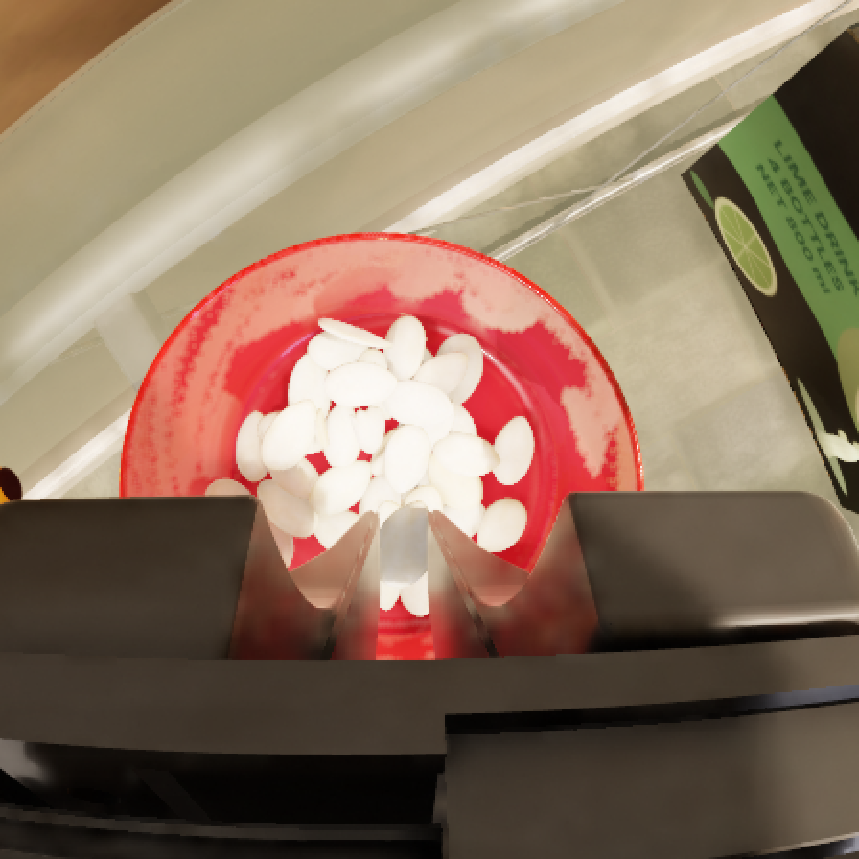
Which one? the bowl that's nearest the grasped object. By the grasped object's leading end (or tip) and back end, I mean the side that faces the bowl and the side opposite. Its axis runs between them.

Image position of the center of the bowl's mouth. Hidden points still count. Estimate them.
[371, 508]
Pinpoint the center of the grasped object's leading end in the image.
[406, 543]
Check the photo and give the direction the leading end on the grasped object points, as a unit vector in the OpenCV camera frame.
[0.10, -0.16, 0.98]
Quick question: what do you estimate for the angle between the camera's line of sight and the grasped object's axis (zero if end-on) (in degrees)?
13°
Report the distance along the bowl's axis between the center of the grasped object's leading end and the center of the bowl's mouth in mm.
Unclear when looking along the axis: probably 0 to 8 mm. A side view would settle it.
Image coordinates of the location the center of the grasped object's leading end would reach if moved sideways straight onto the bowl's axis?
[370, 511]
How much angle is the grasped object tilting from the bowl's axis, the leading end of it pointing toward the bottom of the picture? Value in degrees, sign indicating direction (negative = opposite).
+2
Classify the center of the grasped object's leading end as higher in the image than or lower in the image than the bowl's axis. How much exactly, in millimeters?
Lower, 7 mm
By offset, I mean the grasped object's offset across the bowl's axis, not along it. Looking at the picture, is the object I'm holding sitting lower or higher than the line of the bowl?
lower
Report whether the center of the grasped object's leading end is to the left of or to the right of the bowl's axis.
Right
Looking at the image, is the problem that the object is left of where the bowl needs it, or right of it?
It's right of it.
